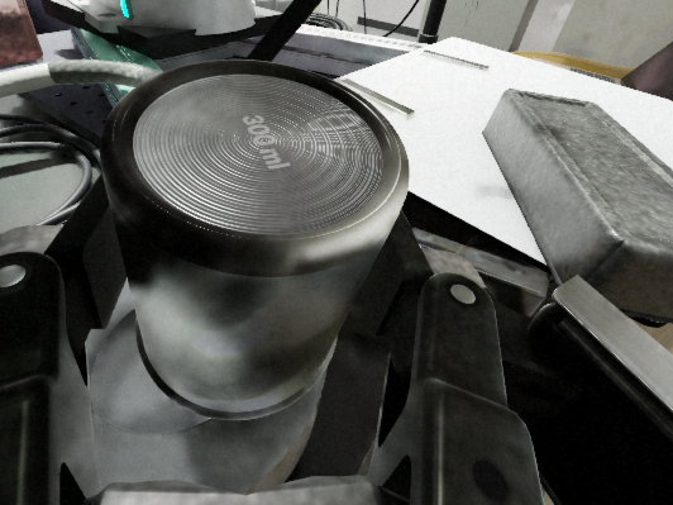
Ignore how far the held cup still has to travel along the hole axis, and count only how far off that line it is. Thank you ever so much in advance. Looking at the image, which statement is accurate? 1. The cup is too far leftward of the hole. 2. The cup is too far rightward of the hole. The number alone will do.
2
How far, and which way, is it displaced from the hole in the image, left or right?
22 mm right
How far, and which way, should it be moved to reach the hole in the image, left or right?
22 mm left
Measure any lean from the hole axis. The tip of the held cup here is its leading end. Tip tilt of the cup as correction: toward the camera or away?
As correction, the tip should be tilted 9° toward the camera.
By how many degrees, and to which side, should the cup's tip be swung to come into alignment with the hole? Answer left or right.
3 degrees, right
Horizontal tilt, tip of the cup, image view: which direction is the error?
Left
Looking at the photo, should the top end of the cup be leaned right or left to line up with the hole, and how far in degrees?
Left, 3°
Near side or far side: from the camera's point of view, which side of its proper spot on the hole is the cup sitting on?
Near side
